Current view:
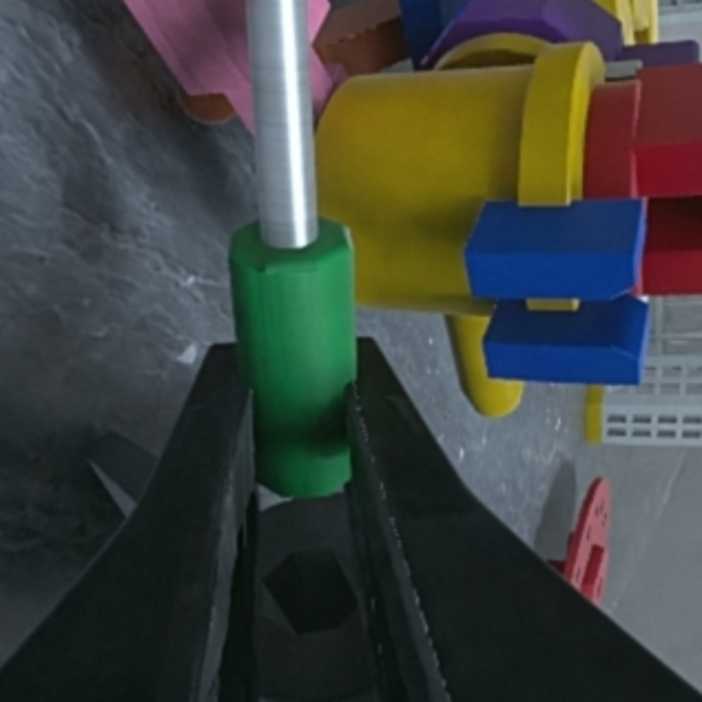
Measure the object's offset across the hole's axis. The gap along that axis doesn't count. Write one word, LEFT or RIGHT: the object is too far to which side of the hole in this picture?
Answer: RIGHT

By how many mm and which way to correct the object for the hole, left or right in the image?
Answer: 6.3 mm left

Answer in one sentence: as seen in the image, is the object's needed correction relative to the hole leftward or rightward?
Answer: Its needed correction is leftward.

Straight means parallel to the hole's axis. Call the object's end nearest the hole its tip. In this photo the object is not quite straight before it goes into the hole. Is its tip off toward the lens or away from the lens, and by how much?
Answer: Toward the lens, 4°

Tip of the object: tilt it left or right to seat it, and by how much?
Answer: Right by 14°

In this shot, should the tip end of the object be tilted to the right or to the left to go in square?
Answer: It should be tilted to the right.
